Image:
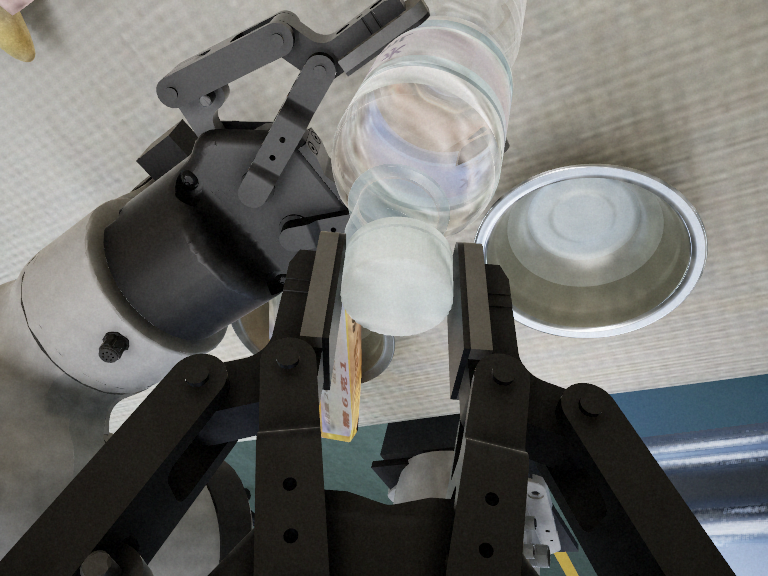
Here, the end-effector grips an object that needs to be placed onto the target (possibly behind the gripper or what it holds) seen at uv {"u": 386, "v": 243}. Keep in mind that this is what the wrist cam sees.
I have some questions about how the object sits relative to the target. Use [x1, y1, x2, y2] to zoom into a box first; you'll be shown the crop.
[330, 90, 550, 310]
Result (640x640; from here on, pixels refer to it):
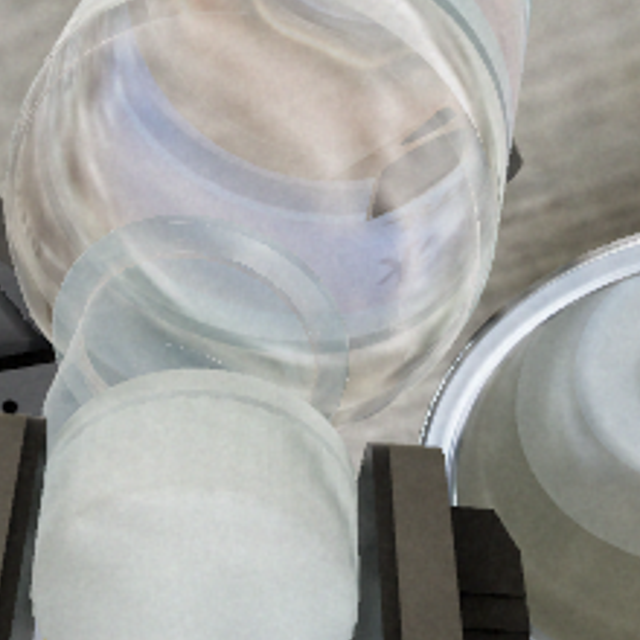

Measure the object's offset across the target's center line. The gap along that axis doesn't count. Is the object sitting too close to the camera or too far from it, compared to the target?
Too far

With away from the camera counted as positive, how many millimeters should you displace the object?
-1.2 mm

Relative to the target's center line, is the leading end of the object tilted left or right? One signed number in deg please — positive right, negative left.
-9.0

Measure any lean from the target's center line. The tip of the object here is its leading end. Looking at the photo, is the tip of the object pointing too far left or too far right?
It's pointing too far left.

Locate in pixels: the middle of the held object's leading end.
(199, 494)

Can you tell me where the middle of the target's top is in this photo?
(164, 447)

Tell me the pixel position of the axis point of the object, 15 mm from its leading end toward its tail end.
(191, 604)

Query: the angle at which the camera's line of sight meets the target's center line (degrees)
40.7°

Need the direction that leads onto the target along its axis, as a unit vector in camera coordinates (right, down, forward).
[0.22, -0.67, 0.71]

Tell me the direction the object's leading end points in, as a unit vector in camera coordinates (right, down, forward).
[0.06, -0.70, 0.71]

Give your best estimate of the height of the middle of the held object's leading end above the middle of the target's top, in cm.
0.35 cm

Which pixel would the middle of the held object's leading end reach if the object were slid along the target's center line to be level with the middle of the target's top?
(206, 471)

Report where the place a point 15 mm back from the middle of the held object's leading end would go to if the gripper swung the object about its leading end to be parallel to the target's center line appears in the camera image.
(166, 599)

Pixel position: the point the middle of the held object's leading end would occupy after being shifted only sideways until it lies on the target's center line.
(156, 470)

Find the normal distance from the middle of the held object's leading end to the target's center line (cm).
0.48 cm
